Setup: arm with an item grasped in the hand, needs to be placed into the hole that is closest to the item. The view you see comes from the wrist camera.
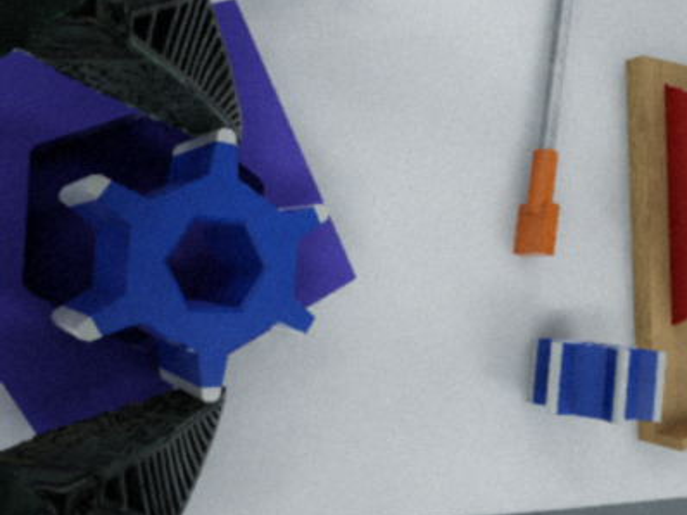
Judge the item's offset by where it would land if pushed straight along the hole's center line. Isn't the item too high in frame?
No
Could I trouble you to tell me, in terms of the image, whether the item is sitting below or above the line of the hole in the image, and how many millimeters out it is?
Below, 10.2 mm
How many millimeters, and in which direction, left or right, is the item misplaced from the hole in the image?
4.6 mm, right
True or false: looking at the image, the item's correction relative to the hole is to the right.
False
